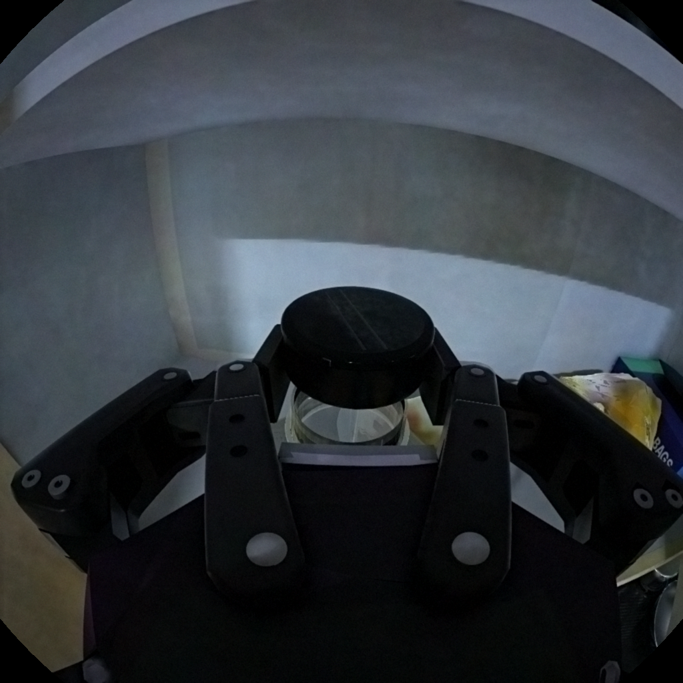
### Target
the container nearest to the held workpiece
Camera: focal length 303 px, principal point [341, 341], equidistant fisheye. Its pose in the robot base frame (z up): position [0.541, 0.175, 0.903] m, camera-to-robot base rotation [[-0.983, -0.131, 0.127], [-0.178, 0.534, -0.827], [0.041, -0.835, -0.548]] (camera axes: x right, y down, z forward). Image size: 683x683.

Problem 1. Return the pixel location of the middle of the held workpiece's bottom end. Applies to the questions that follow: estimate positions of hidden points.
[355, 359]

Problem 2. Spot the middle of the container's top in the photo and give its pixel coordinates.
[349, 398]

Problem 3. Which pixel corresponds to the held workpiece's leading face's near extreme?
[351, 410]

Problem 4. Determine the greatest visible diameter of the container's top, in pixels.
119 px

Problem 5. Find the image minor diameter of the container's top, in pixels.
83 px

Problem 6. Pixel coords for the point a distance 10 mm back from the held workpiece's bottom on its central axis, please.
[357, 337]

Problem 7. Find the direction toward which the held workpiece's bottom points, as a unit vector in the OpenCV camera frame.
[-0.04, 0.84, 0.55]

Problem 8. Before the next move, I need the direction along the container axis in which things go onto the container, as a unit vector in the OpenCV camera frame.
[-0.04, 0.84, 0.55]

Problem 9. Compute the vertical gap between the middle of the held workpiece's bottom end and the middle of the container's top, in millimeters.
17.1 mm

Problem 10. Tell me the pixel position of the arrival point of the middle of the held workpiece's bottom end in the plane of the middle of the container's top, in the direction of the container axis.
[352, 391]

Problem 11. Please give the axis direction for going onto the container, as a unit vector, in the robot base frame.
[0.00, 0.00, -1.00]

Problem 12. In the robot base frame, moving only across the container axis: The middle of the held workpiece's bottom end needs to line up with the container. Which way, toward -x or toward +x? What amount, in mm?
+x, 0.5 mm

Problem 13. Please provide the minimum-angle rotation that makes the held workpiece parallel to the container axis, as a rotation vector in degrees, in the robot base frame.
[0, 0, 0]

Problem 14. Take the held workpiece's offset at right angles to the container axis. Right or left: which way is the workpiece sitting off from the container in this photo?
right

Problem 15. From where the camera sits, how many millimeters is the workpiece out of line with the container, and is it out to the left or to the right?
0.9 mm, to the right

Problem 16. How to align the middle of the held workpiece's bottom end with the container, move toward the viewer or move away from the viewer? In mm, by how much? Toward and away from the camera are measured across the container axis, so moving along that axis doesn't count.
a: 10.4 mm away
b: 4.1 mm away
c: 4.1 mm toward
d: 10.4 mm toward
c

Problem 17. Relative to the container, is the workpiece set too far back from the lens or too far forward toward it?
Too far back from the lens, 4.1 mm.

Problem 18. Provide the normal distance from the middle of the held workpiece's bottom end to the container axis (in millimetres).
4.2 mm

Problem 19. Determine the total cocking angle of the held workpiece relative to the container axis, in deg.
0°
